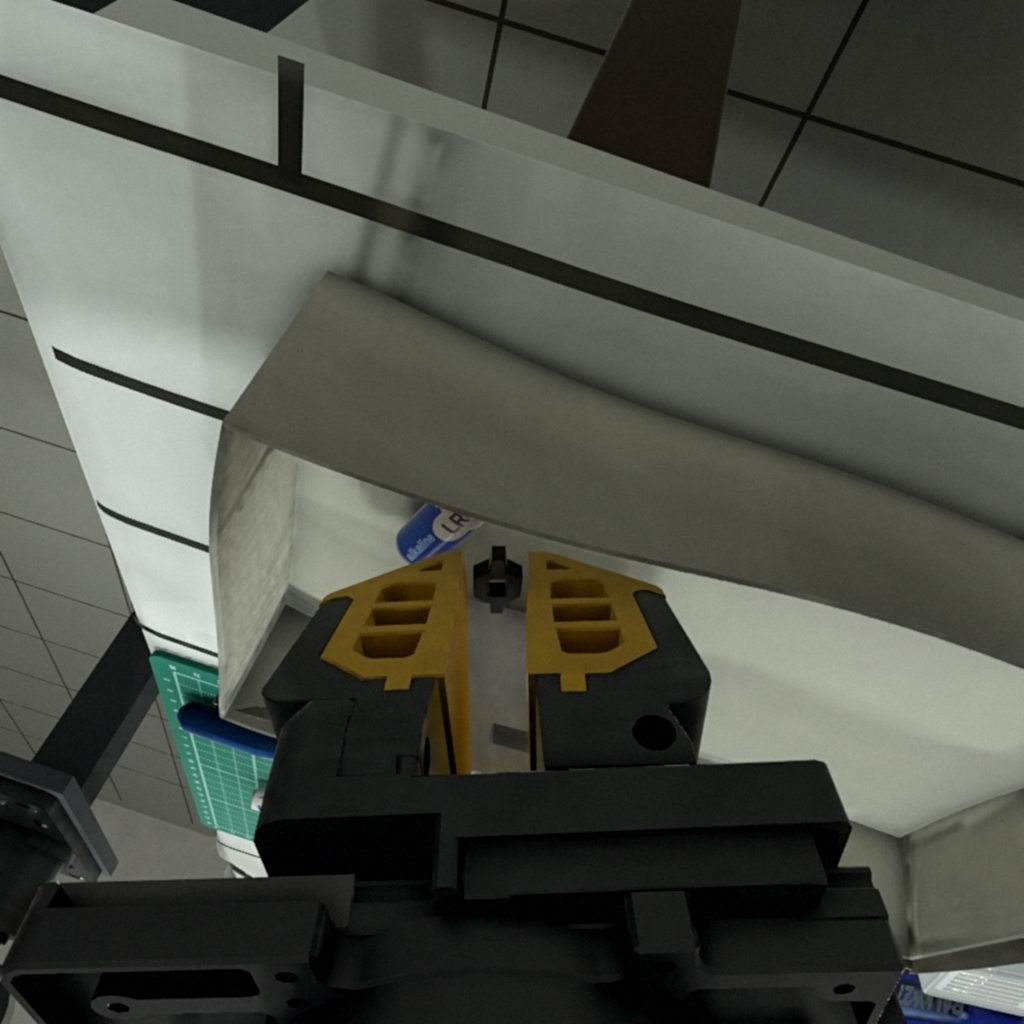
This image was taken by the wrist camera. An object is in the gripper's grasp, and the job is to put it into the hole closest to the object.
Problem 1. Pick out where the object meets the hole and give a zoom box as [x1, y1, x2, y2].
[350, 500, 650, 800]
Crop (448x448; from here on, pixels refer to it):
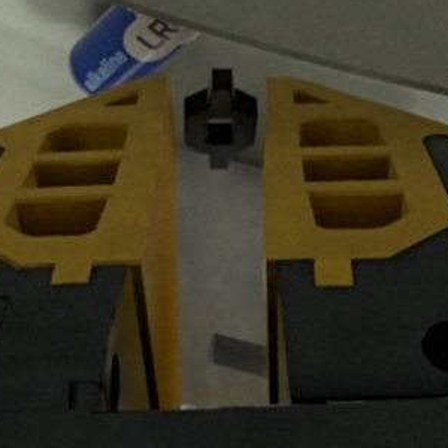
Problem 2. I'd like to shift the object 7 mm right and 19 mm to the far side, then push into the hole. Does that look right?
No. That move goes the wrong way. Swing the object's rear end 4.8° to the far side, pivoting on its leading end. Turn it 15.6° clockwise, as seen from its rear end. Shift the object 7 mm right and 19 mm to the near side. Then guide it straight in.
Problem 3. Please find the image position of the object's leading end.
(218, 159)
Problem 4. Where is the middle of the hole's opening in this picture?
(244, 356)
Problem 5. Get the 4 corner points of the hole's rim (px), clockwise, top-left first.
(213, 332), (284, 351), (276, 380), (204, 361)
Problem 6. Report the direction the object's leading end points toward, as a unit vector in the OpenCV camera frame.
[-0.04, 0.59, 0.81]
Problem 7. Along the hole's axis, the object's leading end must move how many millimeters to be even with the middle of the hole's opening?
30 mm
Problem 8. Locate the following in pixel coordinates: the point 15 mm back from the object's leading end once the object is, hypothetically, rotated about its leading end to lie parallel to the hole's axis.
(221, 104)
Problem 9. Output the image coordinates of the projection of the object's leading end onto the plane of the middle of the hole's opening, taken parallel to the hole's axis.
(213, 251)
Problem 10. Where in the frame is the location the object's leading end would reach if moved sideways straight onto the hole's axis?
(254, 270)
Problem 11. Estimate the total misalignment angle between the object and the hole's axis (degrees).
4.8
